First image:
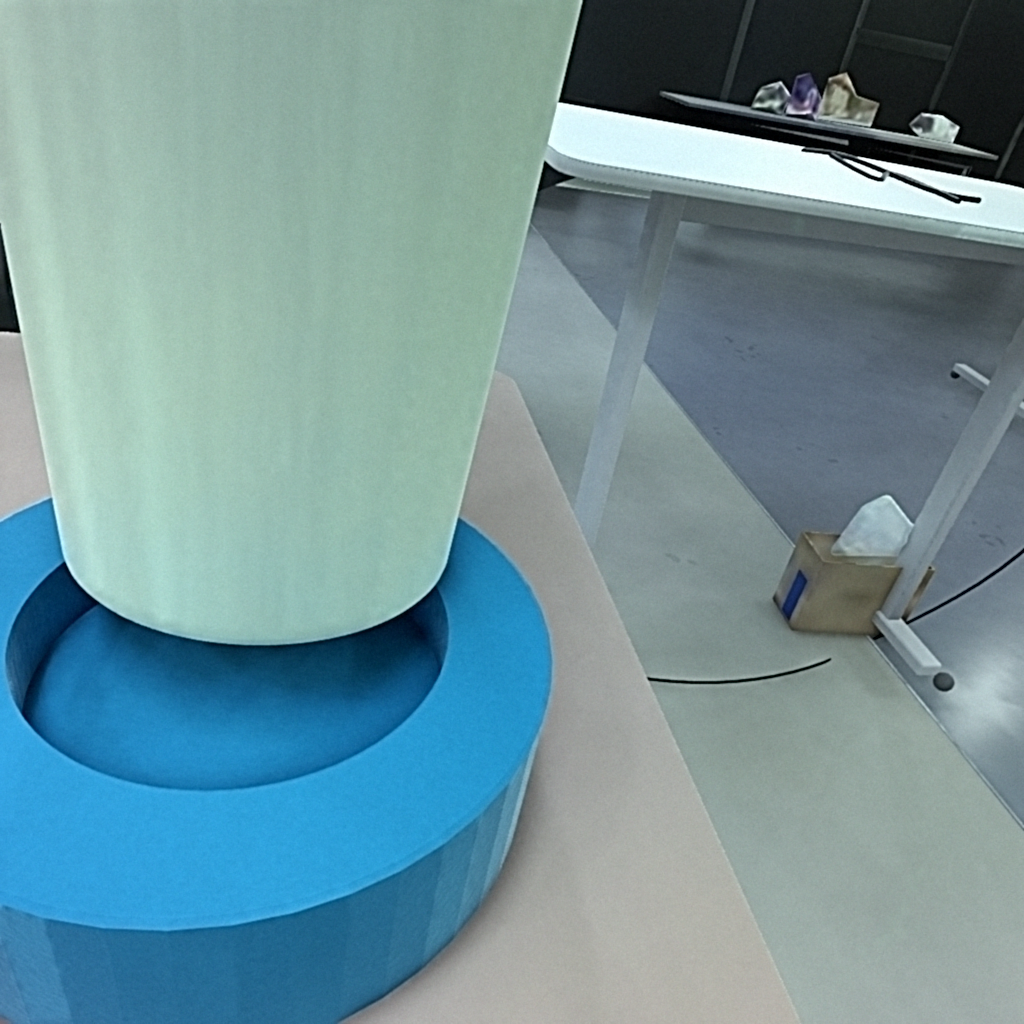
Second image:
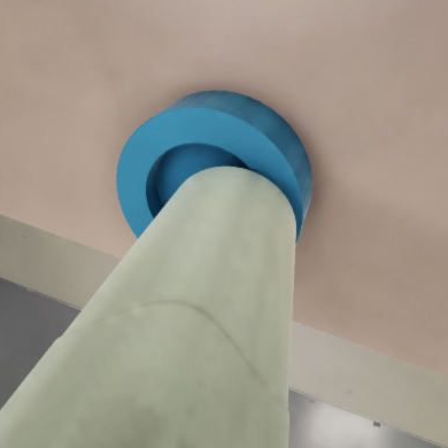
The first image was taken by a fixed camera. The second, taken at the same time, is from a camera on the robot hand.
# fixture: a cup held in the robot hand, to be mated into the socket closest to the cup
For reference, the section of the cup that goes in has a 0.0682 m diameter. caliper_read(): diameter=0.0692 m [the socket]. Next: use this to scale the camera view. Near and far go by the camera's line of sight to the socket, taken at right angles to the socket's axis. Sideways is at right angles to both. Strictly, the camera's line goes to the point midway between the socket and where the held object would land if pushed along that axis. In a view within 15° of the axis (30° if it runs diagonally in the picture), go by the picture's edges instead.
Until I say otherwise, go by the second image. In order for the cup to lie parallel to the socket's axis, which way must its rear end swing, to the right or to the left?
left
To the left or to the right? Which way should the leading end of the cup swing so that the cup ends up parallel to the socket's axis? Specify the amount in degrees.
right, 6.3°
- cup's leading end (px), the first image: (269, 541)
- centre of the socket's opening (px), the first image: (245, 617)
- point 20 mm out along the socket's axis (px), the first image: (242, 520)
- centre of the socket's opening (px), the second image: (204, 203)
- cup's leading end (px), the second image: (232, 220)
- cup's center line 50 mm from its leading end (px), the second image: (210, 283)
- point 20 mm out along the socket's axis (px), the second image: (190, 221)
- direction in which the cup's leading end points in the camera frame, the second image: [0.19, -0.46, 0.87]
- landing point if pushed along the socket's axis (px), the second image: (234, 218)
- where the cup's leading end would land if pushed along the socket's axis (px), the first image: (269, 554)
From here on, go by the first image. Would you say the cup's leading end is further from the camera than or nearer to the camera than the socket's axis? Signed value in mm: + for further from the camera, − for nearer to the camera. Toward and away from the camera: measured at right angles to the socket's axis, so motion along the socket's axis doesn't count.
17.4
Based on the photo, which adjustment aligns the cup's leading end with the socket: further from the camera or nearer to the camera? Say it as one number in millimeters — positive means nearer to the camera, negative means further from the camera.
17.4
